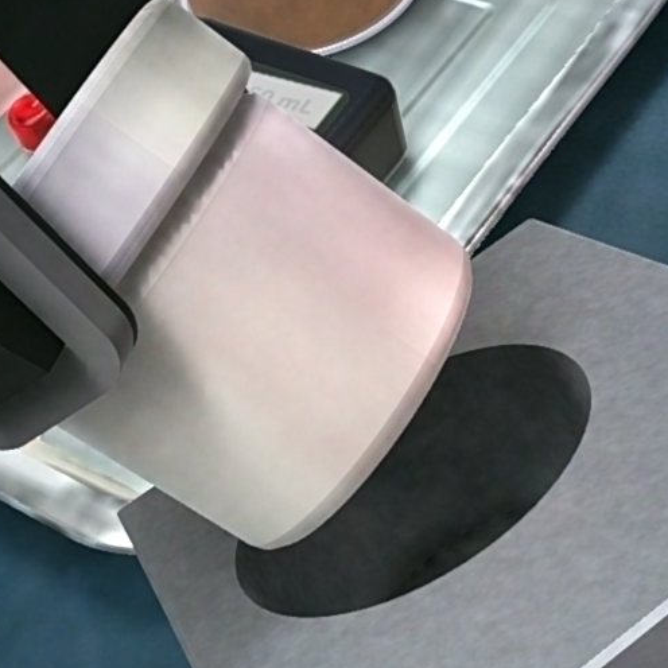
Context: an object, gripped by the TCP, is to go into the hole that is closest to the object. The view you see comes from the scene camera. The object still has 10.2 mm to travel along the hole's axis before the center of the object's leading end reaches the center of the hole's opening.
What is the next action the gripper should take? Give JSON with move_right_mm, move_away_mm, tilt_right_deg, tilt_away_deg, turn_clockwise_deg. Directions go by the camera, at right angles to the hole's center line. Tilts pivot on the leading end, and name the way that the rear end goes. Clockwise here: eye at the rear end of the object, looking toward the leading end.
{"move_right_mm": -0.4, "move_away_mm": -3.0, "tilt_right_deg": 22, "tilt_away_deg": -9, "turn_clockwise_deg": 0}
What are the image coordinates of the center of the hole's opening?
(407, 468)
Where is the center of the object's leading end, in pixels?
(367, 400)
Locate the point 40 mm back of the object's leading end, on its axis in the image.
(102, 220)
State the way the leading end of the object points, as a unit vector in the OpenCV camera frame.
[0.78, 0.54, 0.32]
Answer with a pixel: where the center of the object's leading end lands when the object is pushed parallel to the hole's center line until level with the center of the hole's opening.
(404, 458)
